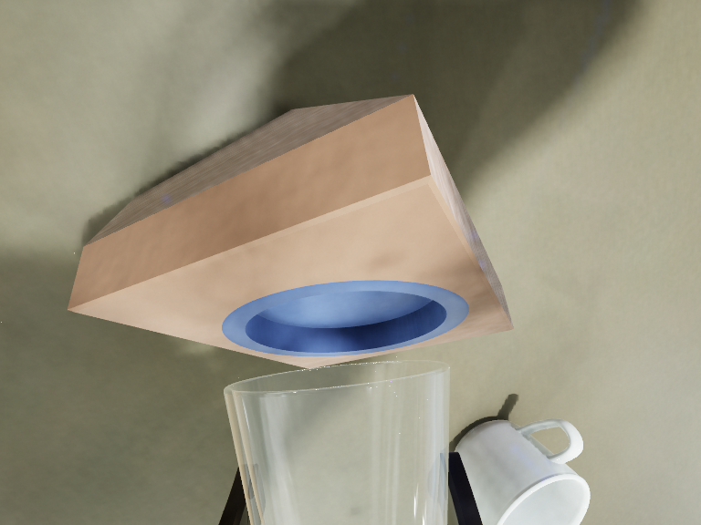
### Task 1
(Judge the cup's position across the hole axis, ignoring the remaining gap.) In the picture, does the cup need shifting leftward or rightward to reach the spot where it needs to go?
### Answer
It needs shifting rightward.
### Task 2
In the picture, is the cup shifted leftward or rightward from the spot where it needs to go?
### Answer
It's shifted leftward.
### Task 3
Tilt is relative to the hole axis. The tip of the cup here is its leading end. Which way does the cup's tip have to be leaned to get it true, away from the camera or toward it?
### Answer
Away
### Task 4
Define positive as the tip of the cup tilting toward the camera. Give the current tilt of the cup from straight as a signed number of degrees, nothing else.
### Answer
15
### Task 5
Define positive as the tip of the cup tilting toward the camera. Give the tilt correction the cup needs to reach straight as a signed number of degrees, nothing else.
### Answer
-15
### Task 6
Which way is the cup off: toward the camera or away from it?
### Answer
Toward the camera, 8.6 mm.
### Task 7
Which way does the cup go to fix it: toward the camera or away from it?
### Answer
Away from the camera, 8.6 mm.
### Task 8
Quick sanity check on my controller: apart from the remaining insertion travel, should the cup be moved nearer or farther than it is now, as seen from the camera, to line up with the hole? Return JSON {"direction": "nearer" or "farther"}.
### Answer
{"direction": "farther"}
